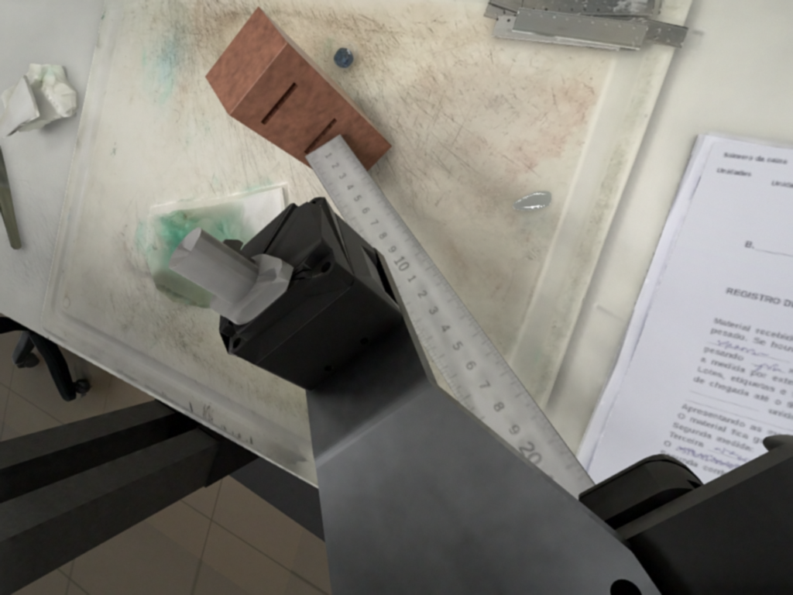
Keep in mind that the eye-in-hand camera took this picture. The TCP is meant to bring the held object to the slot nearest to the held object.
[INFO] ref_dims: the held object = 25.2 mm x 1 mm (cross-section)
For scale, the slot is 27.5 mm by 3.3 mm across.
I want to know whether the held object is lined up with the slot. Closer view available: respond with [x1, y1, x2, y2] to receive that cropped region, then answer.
[280, 70, 460, 250]
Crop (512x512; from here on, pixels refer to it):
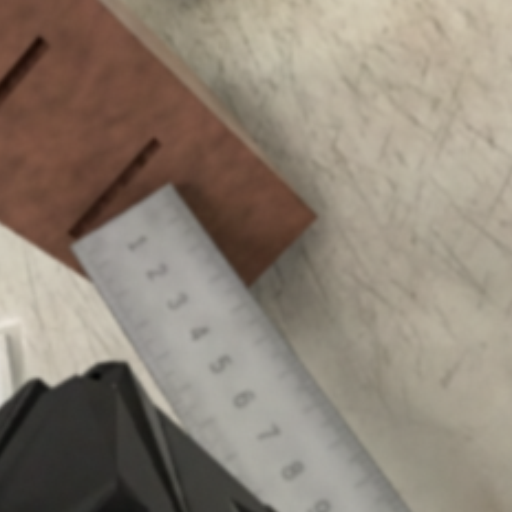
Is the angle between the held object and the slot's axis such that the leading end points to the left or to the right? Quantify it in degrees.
Right, 1.3 degrees
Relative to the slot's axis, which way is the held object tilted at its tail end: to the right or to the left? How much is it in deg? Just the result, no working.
Left, 1.3 degrees
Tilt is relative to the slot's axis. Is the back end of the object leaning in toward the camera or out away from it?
toward
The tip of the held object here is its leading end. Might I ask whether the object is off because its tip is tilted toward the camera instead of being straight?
No
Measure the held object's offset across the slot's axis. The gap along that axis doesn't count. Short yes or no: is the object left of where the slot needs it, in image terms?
Yes
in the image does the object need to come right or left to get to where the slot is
right
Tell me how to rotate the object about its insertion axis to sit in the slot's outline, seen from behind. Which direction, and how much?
Counterclockwise, 18.4 degrees
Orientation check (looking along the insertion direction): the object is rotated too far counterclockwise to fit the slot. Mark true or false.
False
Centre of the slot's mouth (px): (114, 189)
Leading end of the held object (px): (120, 216)
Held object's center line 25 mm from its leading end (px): (168, 287)
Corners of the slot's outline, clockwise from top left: (153, 136), (163, 144), (76, 239), (66, 232)
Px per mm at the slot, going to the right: 4.7
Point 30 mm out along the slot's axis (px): (180, 278)
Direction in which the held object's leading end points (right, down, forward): [-0.47, -0.75, 0.47]
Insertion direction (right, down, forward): [-0.52, -0.76, 0.40]
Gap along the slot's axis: 6.8 mm
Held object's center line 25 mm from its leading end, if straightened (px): (175, 291)
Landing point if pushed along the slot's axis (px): (106, 196)
